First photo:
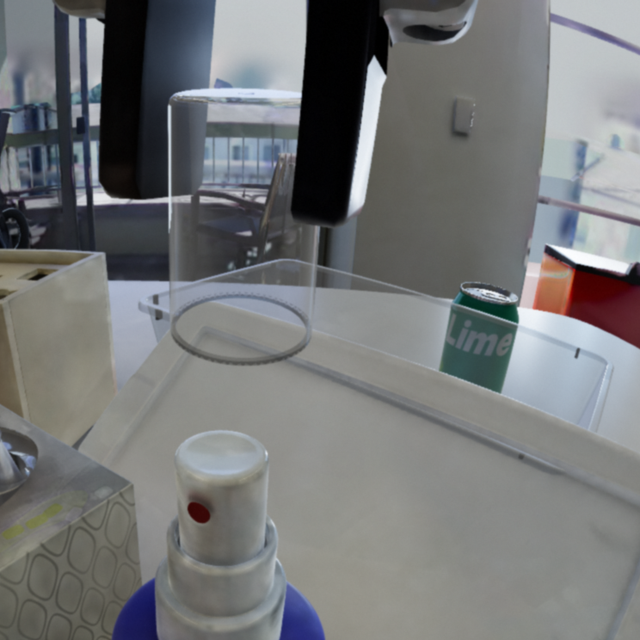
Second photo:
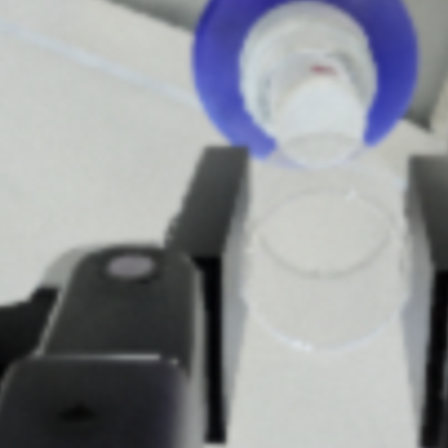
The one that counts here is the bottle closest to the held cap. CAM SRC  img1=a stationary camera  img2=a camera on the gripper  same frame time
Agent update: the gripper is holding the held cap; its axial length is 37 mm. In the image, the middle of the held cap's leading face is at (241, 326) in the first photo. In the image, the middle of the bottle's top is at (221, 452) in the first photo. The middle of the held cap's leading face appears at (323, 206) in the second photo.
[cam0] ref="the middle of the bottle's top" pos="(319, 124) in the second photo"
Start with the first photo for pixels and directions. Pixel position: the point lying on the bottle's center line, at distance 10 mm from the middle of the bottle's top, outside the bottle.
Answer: (222, 401)
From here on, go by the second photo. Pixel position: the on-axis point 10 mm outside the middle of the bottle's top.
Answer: (322, 140)
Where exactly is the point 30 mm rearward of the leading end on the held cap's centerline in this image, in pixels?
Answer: (325, 256)
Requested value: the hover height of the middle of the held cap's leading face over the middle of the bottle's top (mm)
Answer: 19.8 mm
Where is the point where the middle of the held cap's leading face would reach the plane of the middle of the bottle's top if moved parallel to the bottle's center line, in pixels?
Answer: (317, 167)
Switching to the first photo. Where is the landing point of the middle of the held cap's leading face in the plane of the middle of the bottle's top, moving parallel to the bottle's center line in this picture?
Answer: (238, 430)
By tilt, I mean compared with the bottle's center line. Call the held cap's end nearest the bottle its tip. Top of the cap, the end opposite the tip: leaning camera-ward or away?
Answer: Camera-ward
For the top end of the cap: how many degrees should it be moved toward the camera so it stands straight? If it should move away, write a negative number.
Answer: -8°
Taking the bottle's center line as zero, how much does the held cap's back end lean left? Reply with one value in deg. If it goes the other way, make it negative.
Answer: 0
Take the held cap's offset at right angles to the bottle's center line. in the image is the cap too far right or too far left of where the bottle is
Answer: too far right
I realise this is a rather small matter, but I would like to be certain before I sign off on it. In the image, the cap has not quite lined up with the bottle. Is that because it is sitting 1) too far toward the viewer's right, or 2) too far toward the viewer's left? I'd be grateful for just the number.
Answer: 1
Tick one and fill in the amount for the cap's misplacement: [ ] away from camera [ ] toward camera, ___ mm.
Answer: Away from camera, 7.3 mm
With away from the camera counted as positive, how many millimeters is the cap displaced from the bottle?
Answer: 7.3 mm
